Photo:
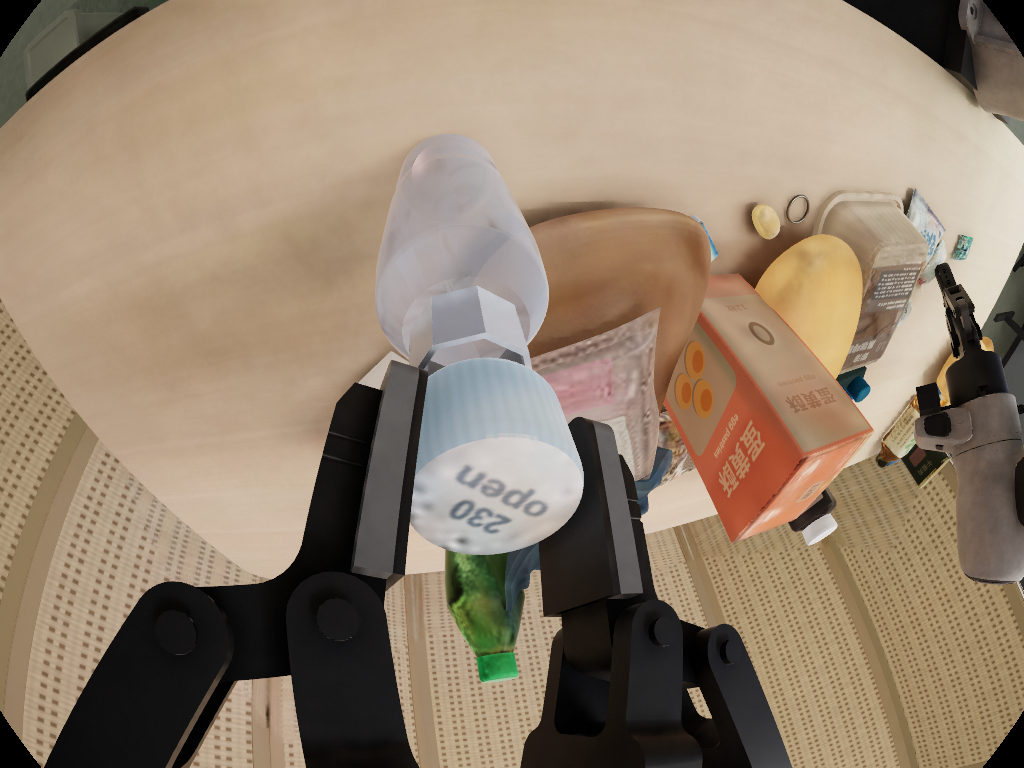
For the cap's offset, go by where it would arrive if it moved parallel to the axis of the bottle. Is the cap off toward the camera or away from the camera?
away from the camera

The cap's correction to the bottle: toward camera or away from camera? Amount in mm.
Toward camera, 4 mm.

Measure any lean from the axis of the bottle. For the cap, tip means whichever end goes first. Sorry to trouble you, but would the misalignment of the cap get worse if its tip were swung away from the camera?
Yes

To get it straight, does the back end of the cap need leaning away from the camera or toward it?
Away from the camera
